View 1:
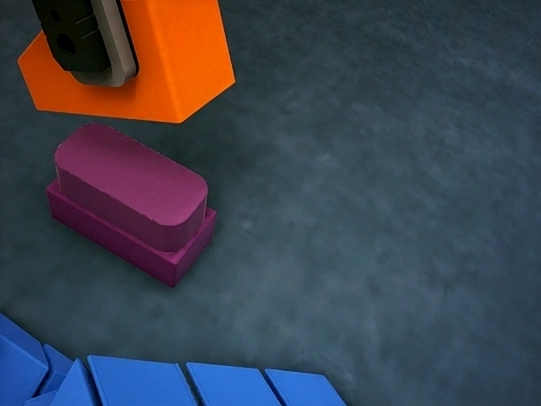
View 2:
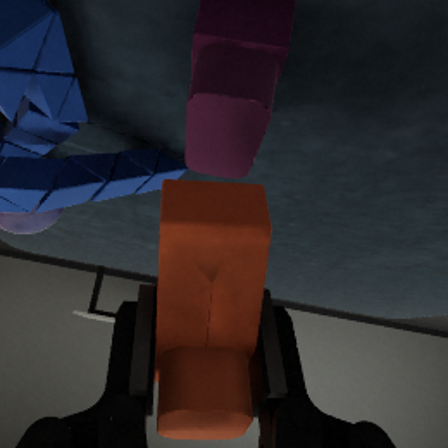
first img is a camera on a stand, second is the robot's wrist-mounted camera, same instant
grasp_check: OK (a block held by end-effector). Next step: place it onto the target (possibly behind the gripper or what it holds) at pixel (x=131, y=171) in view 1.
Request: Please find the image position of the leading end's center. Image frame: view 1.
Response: (133, 96)
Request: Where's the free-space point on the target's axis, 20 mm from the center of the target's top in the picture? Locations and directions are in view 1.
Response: (130, 136)
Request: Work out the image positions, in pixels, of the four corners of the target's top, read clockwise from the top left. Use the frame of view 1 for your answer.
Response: (43, 158), (92, 115), (217, 183), (175, 233)
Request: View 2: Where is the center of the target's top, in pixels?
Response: (221, 144)
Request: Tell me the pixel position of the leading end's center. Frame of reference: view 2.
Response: (203, 248)
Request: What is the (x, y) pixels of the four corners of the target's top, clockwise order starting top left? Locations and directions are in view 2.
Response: (185, 89), (278, 104), (246, 181), (183, 170)
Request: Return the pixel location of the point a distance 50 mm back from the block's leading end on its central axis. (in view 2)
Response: (208, 385)
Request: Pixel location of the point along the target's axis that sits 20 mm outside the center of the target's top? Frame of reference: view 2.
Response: (213, 192)
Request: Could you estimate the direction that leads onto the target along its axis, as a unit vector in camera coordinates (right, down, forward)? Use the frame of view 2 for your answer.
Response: [0.17, -0.95, 0.25]
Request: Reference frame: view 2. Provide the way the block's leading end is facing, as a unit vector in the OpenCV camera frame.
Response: [0.00, -0.76, 0.65]
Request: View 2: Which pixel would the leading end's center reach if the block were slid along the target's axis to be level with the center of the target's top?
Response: (221, 146)
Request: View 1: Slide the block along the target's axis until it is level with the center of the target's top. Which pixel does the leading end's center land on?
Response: (135, 173)
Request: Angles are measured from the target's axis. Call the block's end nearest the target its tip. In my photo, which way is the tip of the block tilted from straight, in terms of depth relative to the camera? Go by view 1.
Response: Toward the camera
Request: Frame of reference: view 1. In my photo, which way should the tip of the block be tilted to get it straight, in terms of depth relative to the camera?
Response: Away from the camera
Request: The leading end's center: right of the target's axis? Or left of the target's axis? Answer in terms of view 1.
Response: right
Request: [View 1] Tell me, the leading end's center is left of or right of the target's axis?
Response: right
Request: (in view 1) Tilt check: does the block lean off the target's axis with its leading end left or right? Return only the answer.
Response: right
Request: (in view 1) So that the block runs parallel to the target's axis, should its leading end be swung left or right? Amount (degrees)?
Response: left, 15 degrees
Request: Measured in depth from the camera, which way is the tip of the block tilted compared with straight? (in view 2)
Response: Away from the camera
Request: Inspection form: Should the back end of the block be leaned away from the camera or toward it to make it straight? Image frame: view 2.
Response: The back end should be leaned 26° away from the camera.
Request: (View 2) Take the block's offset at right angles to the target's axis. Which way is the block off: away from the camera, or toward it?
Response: away
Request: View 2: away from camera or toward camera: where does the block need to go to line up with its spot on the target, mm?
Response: toward camera, 2.0 mm
